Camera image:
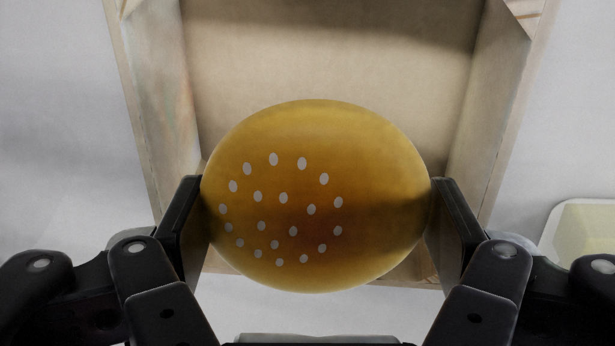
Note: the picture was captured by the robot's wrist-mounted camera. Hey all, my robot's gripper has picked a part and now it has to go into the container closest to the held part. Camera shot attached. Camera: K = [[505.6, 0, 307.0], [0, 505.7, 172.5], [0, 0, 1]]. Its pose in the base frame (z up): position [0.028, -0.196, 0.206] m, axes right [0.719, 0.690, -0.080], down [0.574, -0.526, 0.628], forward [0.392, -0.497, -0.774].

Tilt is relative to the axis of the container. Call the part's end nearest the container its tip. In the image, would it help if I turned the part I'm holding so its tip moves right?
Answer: Yes
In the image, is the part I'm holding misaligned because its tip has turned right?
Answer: No
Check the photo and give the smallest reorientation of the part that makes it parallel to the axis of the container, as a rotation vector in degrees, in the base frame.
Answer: [6, -1, 0]
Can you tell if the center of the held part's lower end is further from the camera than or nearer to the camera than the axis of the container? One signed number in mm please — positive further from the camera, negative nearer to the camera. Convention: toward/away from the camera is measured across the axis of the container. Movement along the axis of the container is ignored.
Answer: -6
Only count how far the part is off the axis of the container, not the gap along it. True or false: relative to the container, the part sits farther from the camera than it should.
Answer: False
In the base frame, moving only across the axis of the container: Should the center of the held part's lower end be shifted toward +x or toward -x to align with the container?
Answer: +x
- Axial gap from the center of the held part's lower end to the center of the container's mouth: 26 mm
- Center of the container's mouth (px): (316, 160)
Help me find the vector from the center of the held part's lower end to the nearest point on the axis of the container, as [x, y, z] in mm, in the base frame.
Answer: [3.6, -5.1, 0.0]
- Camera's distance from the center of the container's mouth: 18.0 cm
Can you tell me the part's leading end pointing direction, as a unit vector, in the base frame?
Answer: [-0.01, -0.11, -0.99]
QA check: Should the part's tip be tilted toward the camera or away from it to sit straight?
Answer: The tip should be tilted 4° toward the camera.
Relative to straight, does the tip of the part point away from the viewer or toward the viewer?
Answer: away
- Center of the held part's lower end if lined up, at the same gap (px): (311, 210)
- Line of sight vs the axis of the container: 38 deg
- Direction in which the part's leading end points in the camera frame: [0.00, -0.57, 0.82]
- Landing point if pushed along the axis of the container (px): (319, 146)
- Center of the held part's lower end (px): (314, 195)
